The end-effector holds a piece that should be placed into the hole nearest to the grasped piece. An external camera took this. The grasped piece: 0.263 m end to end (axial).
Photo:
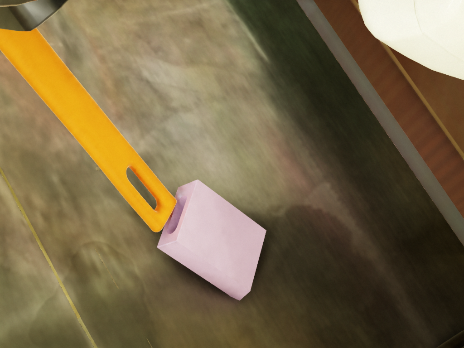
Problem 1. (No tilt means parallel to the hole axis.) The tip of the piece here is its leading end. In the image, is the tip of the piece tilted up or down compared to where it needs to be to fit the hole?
down

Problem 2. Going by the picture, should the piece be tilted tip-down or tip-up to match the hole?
tip-up

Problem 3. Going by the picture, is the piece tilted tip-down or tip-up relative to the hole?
tip-down

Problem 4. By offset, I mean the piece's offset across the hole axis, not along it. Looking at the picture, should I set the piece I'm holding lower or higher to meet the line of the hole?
higher

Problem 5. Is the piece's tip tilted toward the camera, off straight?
No.

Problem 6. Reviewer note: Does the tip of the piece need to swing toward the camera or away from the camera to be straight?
The tip needs to swing 3° toward the camera.
